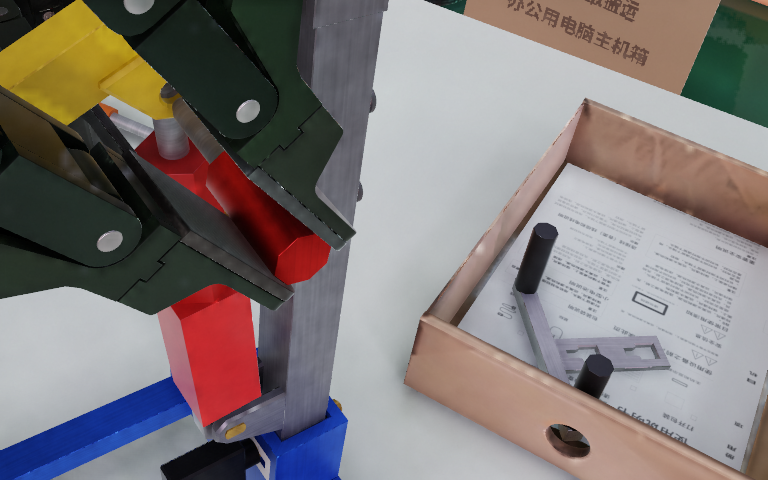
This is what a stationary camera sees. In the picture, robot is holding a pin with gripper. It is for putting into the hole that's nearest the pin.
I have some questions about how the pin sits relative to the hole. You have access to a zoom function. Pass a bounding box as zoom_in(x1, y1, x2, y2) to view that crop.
zoom_in(120, 50, 250, 180)
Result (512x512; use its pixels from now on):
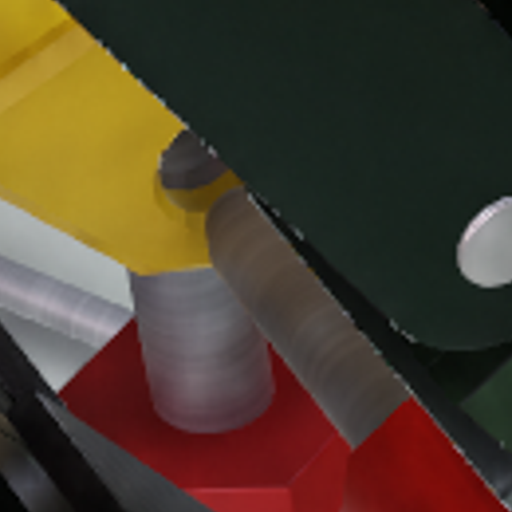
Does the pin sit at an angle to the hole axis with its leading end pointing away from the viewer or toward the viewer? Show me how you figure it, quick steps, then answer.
If it were straight, the pin would be seen about 44° from end-on
It's seen about 40° from end-on
Its back end leans 44 - 40 = 4° toward the viewer, so its leading end points away from the viewer
So: Away
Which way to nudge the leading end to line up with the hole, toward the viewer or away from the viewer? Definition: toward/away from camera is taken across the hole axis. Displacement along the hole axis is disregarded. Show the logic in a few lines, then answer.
Leading end at (240, 218), hole at (215, 168)
Gap along the axis ≈ 2.3 mm
Pushed straight in, it lands at (222, 197)
Its miss has a component of 26.9 px away from the viewer
Scale that way ≈ 13.15 px/mm
Offset = 26.9 / 13.15 = 2.0 mm
So: Toward
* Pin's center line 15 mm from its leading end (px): (353, 361)
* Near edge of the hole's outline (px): (187, 134)
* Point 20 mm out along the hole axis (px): (382, 370)
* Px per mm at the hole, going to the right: 17.5
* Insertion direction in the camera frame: [-0.58, -0.63, 0.51]
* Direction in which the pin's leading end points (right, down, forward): [-0.55, -0.61, 0.57]
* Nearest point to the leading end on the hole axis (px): (233, 190)
